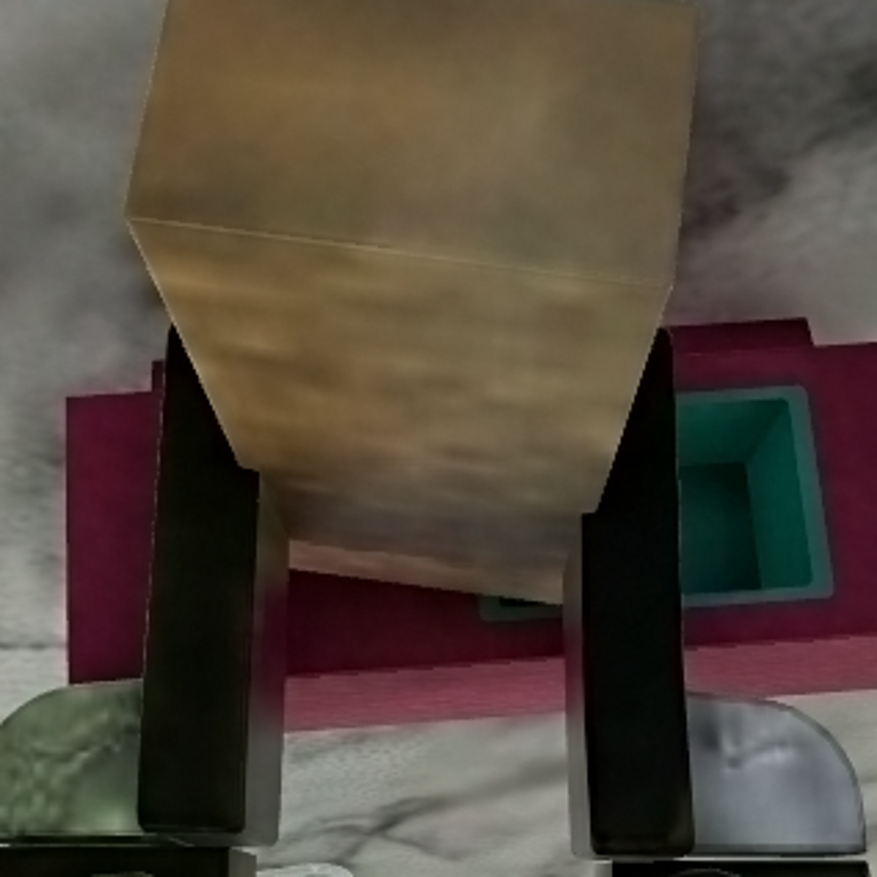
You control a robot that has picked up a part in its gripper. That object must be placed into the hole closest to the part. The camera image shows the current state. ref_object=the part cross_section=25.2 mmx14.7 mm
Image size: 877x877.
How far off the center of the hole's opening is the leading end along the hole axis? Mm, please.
0.5 mm

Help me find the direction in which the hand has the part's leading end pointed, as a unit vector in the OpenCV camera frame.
[0.00, 0.29, 0.96]

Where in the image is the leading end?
(435, 508)

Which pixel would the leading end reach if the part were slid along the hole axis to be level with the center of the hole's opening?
(435, 509)

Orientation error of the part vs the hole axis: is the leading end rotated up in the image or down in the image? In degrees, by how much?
Down, 1°

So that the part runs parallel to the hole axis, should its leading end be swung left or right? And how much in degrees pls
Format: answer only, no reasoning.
0°

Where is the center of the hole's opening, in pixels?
(646, 501)

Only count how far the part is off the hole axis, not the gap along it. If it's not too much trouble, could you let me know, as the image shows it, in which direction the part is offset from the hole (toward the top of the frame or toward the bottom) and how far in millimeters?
Toward the bottom of the frame, 0.9 mm

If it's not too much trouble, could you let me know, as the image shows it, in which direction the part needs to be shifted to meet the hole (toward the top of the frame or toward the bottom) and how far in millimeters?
Toward the top of the frame, 0.9 mm

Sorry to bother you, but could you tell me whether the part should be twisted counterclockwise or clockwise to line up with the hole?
Counterclockwise

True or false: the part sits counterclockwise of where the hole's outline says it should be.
False.

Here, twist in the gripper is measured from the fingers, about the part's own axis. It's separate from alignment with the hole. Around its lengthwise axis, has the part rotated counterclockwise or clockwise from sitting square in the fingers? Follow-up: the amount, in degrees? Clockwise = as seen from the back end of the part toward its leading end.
Clockwise, 8°

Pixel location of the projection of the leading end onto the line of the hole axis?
(647, 499)
